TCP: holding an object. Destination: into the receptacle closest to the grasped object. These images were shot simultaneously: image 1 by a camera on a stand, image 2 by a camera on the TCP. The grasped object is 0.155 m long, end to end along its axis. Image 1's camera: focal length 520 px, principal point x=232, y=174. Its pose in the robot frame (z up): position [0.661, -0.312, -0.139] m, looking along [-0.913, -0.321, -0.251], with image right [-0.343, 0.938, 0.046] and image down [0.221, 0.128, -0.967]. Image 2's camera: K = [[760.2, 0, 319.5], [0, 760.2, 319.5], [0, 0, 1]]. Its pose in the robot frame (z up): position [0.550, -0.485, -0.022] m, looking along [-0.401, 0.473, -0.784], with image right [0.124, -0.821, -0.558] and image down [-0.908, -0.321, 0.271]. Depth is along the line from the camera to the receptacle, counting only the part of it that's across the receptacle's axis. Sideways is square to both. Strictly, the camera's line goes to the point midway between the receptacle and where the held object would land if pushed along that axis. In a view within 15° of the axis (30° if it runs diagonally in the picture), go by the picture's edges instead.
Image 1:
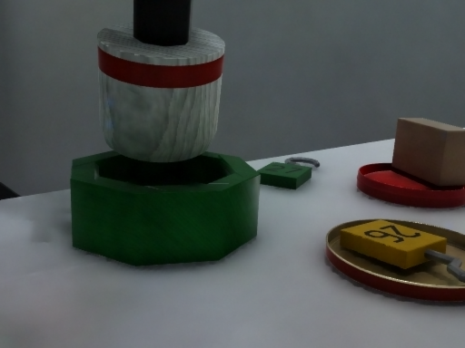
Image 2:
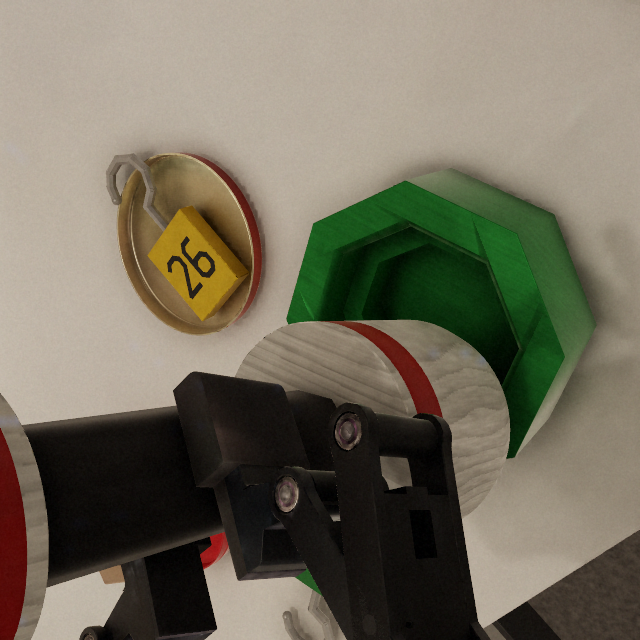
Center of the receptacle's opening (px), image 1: x=164, y=166
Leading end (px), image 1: x=158, y=137
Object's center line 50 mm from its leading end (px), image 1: x=162, y=28
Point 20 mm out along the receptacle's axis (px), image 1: x=165, y=120
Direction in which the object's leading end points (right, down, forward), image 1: [-0.10, 0.86, 0.49]
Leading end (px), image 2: x=422, y=420
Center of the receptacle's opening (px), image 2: x=409, y=335
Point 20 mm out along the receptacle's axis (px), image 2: x=371, y=359
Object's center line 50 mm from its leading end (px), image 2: x=296, y=448
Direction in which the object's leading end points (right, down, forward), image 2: [0.63, -0.01, 0.78]
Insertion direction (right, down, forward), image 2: [0.56, -0.27, 0.78]
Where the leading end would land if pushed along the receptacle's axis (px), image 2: x=437, y=408
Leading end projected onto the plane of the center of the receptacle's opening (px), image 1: x=158, y=155
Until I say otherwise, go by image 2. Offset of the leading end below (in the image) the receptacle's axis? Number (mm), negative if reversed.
20
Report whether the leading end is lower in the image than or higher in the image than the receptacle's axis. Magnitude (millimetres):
Lower, 20 mm
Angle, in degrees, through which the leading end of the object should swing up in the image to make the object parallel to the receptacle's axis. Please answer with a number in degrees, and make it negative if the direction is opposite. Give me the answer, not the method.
15
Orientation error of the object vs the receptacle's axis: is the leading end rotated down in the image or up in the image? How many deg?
Down, 15 deg
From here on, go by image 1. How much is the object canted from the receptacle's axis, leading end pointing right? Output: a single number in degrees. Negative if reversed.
-1
